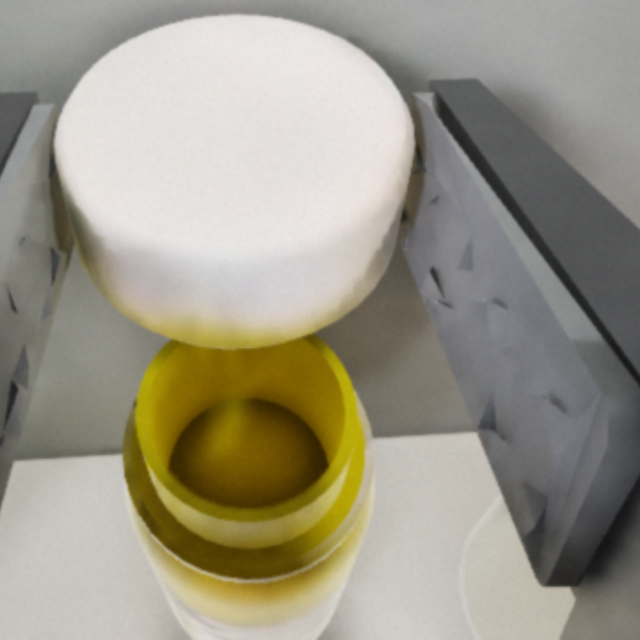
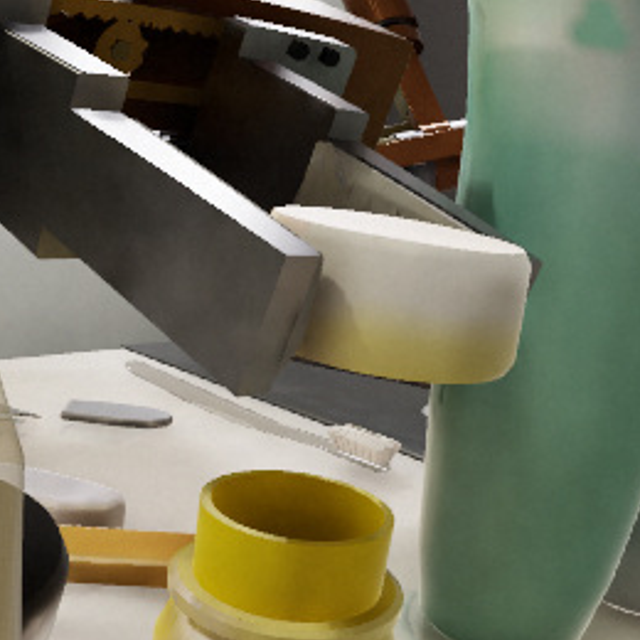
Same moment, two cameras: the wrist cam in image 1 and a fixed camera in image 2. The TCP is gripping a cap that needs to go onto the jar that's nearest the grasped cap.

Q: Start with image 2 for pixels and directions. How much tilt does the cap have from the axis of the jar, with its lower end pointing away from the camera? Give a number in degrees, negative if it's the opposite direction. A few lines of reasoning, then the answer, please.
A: If it were straight, the cap would be seen about 80° from end-on
It's seen about 78° from end-on
Its tail end leans 80 - 78 = 2° toward the camera, so its lower end points away from the camera
Answer: 2
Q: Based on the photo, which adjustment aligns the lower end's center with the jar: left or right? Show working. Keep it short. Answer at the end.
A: Lower end at (380, 344), jar at (297, 504)
Gap along the axis ≈ 23.7 mm
Pushed straight on, it lands at (350, 530)
Its miss has a component of 56.0 px right
Scale that way ≈ 7.79 px/mm
Offset = 56.0 / 7.79 = 7.2 mm
Answer: Left
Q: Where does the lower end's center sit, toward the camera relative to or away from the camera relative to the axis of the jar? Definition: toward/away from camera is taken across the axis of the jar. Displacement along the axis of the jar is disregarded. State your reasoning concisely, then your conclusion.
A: Image 2: lower end at (380, 344), jar at (297, 504)
Image 1: lower end at (233, 218), jar at (245, 406)
Let g be the gap along the axis, d the offset away from image 2's camera, and s the offset to the right in image 2
s ≈ 7.2 mm
In image 2 it looks 19.9 mm out along the axis: 0.93 g + 0.36 d - 0.01 s = 19.9
In image 1 it looks 18.2 mm out along the axis: 0.41 g - 0.61 d + 0.68 s = 18.2
Solving: g = 23.7 mm, d = -5.9 mm
Answer: Toward
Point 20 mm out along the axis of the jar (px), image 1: (241, 318)
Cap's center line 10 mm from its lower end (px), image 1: (232, 144)
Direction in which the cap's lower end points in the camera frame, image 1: [0.04, 0.66, 0.75]
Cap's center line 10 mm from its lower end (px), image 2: (394, 260)
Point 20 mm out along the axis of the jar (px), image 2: (319, 356)
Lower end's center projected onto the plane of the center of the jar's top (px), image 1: (239, 336)
